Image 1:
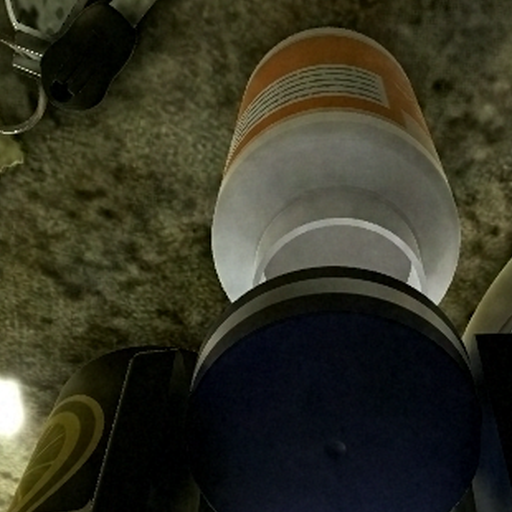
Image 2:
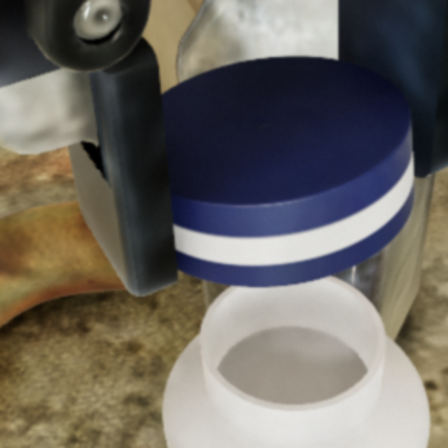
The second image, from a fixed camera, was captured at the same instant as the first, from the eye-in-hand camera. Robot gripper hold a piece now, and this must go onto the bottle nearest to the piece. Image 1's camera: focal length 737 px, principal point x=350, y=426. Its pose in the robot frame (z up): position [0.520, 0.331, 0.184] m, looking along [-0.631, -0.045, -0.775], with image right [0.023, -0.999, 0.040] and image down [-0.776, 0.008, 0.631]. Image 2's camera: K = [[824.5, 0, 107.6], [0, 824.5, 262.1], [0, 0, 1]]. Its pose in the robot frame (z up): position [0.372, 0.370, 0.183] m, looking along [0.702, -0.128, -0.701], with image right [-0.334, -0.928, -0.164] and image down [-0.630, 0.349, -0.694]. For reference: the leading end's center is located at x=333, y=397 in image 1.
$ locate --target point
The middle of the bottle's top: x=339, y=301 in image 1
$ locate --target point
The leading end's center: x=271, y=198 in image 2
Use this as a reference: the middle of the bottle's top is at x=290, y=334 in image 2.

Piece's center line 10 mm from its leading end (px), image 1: x=334, y=435
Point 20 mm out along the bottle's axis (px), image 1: x=343, y=365
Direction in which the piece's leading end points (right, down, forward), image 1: [-0.04, -0.54, 0.84]
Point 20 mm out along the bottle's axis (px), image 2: x=289, y=254
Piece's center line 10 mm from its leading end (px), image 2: x=265, y=142
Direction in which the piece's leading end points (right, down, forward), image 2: [0.21, 0.76, 0.62]
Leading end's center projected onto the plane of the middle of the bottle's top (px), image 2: x=275, y=330
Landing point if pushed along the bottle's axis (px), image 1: x=329, y=292
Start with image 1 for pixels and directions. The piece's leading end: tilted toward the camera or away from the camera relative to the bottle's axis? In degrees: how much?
Away, 6°
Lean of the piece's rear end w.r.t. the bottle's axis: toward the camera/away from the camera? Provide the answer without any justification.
Toward
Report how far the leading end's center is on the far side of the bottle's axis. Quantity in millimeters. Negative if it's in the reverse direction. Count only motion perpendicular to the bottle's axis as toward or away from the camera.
-2.1
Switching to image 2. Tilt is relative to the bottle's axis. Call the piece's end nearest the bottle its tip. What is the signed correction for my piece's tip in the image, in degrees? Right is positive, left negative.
-3°
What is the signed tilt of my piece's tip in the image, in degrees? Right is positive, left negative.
3°
